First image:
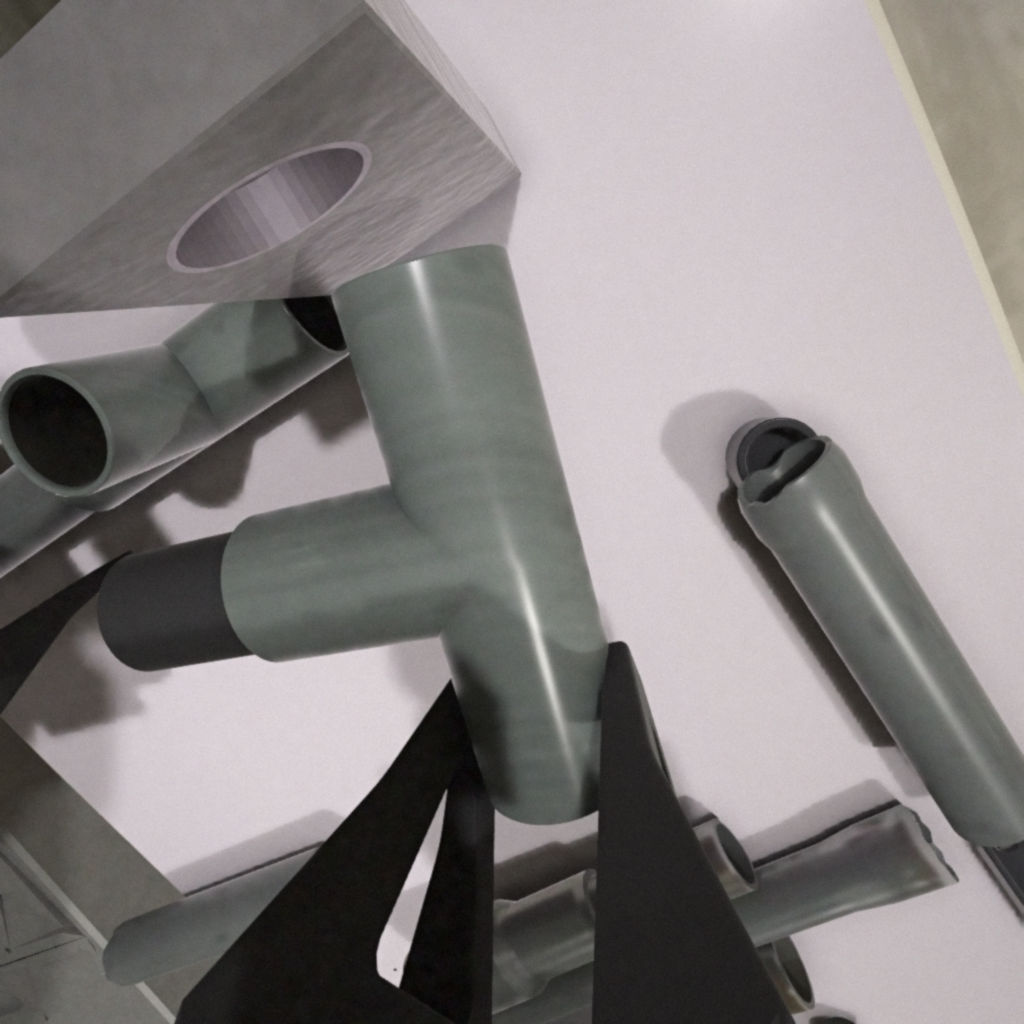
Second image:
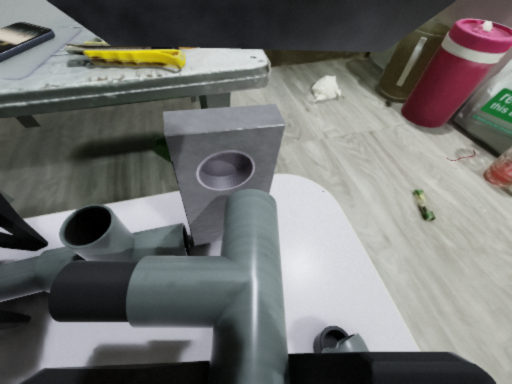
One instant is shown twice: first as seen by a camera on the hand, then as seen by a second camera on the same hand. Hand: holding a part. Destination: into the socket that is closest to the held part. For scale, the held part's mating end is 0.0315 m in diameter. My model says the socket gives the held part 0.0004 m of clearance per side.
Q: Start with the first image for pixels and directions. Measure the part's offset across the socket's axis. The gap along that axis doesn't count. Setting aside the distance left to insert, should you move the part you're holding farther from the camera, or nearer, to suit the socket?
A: Nearer
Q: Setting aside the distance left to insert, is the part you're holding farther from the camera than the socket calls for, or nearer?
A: Farther
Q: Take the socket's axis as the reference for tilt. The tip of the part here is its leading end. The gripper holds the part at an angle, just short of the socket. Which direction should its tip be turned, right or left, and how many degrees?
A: Left, 15 degrees
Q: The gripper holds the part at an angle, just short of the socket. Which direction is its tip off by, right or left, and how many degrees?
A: Right, 15 degrees
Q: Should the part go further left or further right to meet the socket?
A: left
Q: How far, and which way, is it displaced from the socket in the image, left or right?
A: 16 mm right
